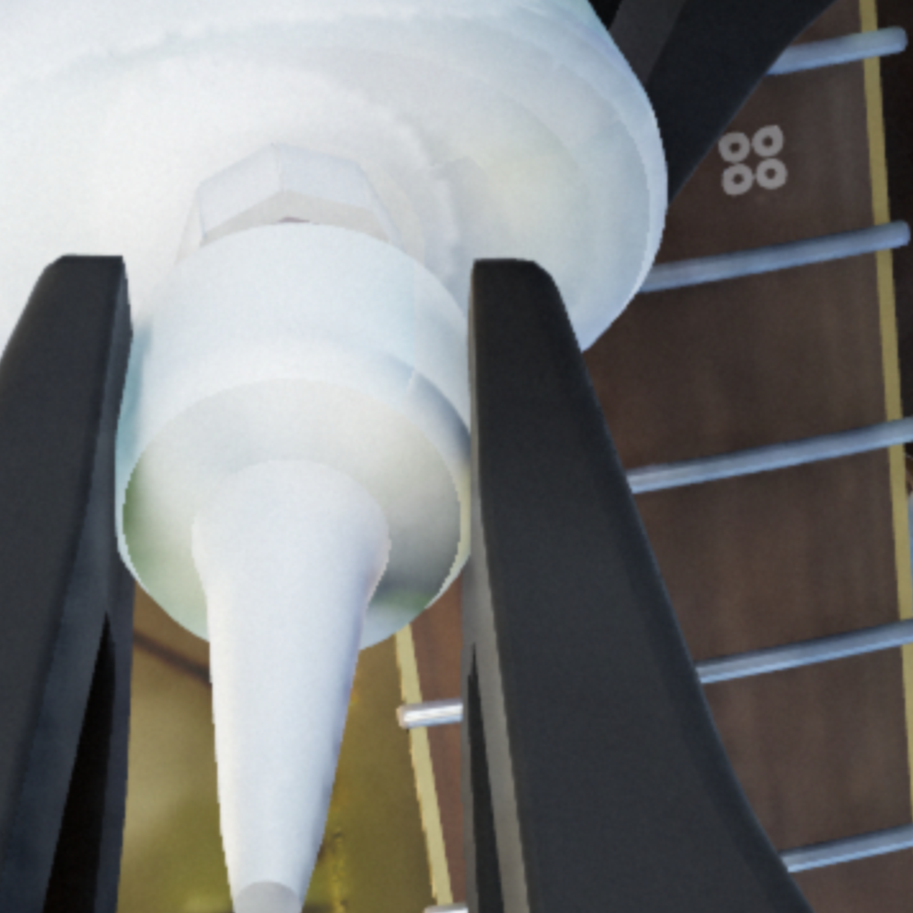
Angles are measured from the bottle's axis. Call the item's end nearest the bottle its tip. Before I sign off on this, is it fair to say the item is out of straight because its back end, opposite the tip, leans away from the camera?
Yes
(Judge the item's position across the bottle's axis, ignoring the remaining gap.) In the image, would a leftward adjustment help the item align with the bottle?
No
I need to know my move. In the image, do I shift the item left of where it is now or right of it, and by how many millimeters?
Right of it, 0.7 mm
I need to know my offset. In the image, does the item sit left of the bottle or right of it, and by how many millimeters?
Left of it, 0.7 mm
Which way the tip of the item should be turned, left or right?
It should be turned to the left.
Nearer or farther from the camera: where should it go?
farther
